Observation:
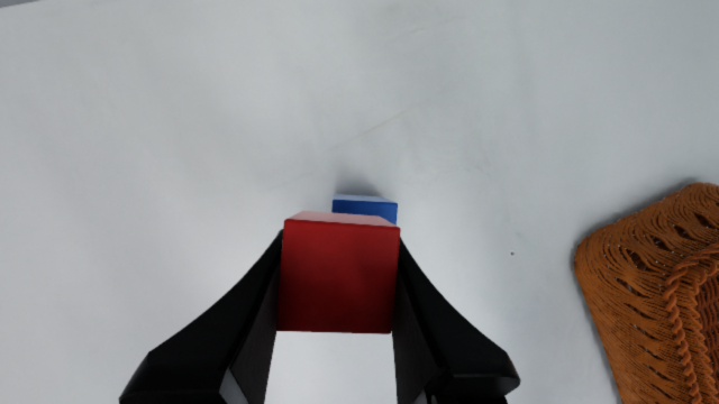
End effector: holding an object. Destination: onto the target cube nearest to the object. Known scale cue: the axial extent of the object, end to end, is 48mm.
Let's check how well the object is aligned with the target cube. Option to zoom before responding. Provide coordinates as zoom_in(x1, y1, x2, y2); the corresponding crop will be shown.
zoom_in(200, 140, 440, 380)
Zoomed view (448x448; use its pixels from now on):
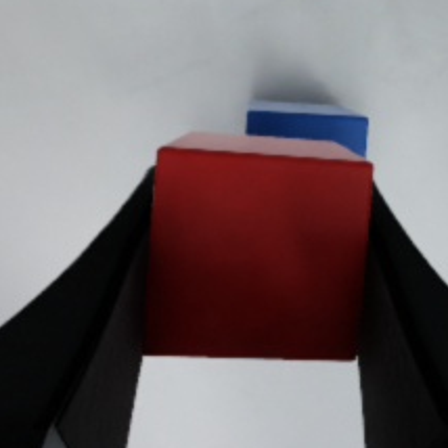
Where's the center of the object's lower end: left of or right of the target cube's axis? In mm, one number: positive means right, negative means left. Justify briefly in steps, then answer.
Leading end at (258, 205), target cube at (305, 174)
Gap along the axis ≈ 29.2 mm
Pushed straight on, it lands at (257, 182)
Its miss has a component of 48.5 px left
Scale that way ≈ 2.53 px/mm
Offset = 48.5 / 2.53 = 19.2 mm
Final answer: -19.2
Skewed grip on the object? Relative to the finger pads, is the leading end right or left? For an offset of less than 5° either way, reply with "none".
none
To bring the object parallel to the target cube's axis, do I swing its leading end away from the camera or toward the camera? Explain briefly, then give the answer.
Leading end at (258, 205)
30 mm back along its center line: (259, 233)
If it were straight, that would be at (260, 241)
The difference has a component of 8.2 px toward the camera
At about 3.66 px/mm, that's 8.2 / 3.66 = 2.2 mm
Its rear end leans asin(2.2 / 30) = 4° that way, so its leading end points away from the camera
Final answer: toward
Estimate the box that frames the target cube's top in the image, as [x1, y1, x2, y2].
[240, 110, 370, 234]
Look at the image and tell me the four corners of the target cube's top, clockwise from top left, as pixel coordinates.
(246, 110), (370, 116), (360, 234), (240, 231)
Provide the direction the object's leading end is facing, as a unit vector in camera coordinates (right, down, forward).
[-0.09, -0.04, 0.99]
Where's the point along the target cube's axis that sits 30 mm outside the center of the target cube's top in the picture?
(316, 196)
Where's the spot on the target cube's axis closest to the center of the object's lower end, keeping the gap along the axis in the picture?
(316, 195)
